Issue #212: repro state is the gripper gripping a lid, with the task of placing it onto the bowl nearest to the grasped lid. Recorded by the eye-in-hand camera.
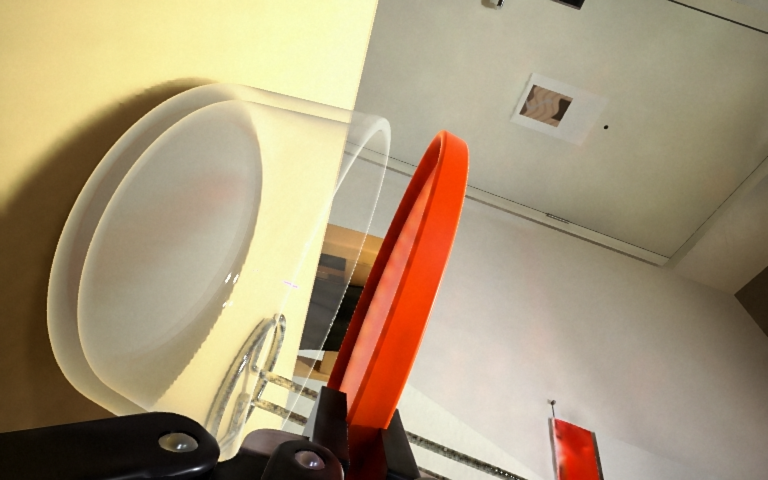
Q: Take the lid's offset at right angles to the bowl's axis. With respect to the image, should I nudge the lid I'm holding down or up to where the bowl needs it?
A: up
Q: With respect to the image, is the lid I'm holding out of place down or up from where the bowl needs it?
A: down
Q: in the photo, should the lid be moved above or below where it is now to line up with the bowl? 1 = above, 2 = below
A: 1
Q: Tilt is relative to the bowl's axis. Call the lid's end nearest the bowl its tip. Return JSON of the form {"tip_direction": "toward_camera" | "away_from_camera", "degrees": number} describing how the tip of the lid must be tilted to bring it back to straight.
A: {"tip_direction": "away_from_camera", "degrees": 5.2}
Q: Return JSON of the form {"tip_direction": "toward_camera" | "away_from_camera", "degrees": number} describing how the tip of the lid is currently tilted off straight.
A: {"tip_direction": "toward_camera", "degrees": 5.2}
